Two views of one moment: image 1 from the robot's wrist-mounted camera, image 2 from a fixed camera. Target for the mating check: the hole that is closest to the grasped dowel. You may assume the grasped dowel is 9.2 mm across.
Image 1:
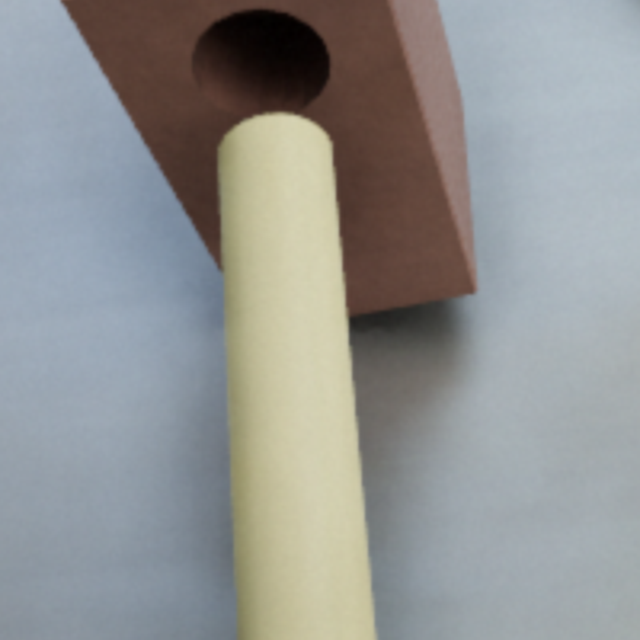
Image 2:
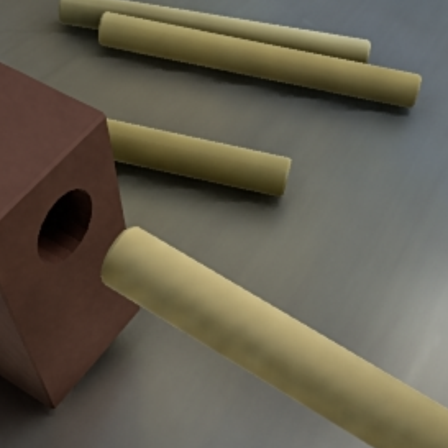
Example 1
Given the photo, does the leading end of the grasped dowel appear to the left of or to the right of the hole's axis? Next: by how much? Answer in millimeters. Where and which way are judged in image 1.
Right, 1.3 mm
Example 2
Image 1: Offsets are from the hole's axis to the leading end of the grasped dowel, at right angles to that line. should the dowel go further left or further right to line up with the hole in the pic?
further left
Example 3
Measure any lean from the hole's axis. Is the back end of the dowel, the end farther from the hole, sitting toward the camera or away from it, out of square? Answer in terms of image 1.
Away from it
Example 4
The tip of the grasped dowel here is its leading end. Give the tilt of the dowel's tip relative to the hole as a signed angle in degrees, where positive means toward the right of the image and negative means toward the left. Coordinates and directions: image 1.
-5°
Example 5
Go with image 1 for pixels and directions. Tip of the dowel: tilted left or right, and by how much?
Left by 5°
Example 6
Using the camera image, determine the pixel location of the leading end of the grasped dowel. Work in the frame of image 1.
[273, 146]
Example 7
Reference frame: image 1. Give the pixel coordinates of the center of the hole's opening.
[260, 67]
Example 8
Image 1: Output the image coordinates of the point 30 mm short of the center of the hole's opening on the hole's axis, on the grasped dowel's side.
[247, 363]
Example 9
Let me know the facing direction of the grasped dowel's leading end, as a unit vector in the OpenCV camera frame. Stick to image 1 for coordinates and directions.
[-0.04, -0.91, 0.41]
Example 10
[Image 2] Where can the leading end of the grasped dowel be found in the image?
[118, 253]
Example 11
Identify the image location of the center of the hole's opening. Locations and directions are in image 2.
[65, 227]
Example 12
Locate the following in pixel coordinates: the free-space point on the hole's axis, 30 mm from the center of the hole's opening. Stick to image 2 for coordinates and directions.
[245, 327]
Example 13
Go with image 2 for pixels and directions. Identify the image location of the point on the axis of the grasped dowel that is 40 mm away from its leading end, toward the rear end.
[371, 405]
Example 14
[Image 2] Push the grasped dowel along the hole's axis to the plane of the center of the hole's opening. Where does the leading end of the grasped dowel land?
[71, 227]
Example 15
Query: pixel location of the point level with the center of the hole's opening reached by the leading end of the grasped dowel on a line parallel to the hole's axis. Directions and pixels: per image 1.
[276, 74]
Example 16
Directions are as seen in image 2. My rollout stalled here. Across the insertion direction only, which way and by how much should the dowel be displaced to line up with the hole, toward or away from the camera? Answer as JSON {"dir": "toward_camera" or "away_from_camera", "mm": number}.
{"dir": "toward_camera", "mm": 1.5}
